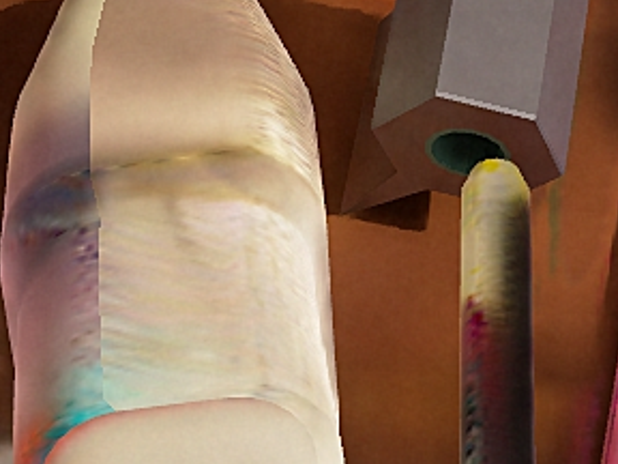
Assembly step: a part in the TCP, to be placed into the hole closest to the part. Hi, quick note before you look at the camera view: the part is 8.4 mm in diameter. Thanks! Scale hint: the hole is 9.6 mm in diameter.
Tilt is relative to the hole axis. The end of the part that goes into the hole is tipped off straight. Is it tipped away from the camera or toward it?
away
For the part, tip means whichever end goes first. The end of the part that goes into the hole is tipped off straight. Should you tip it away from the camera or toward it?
toward
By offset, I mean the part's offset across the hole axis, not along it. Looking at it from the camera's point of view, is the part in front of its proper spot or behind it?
front
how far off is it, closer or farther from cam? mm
closer, 9 mm
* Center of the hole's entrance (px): [467, 153]
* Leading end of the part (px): [495, 175]
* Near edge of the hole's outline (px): [470, 132]
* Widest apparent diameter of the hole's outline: 74 px
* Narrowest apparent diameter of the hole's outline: 40 px
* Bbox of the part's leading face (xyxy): [466, 155, 524, 194]
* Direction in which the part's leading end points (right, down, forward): [-0.04, -0.80, 0.60]
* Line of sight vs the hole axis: 57°
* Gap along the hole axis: 8 mm
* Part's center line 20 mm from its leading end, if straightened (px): [472, 318]
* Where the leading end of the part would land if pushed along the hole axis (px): [504, 120]
